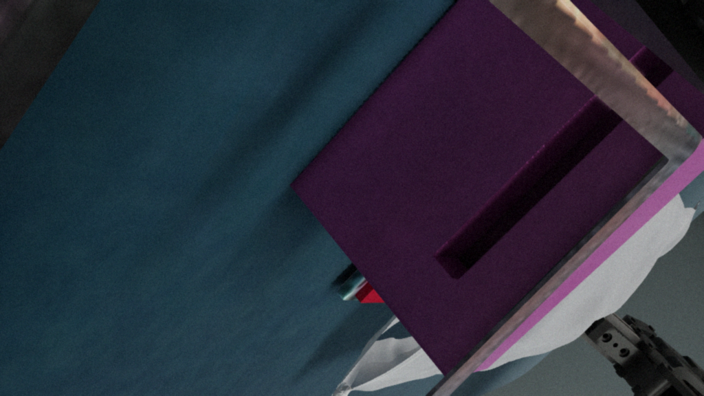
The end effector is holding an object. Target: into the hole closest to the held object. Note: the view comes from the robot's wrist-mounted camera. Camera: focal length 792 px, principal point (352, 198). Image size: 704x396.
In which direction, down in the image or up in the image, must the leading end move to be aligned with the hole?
Up

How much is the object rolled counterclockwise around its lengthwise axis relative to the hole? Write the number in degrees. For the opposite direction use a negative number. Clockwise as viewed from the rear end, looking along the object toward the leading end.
+1

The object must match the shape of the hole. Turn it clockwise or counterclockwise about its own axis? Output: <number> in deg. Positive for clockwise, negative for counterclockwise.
+1

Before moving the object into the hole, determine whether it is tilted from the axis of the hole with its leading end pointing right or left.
Right

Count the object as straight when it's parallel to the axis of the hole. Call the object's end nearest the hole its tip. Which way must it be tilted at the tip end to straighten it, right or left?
left

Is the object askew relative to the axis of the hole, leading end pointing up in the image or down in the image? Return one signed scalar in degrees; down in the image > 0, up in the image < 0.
+3

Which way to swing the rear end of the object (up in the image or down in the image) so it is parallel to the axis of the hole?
Down

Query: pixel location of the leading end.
(550, 284)

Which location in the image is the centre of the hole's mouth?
(568, 146)

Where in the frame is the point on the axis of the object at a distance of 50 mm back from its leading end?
(425, 261)

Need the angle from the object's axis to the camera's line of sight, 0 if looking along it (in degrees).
22 degrees

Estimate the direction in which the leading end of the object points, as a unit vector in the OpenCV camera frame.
[0.58, 0.16, 0.80]

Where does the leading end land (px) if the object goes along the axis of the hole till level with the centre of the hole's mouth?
(576, 286)
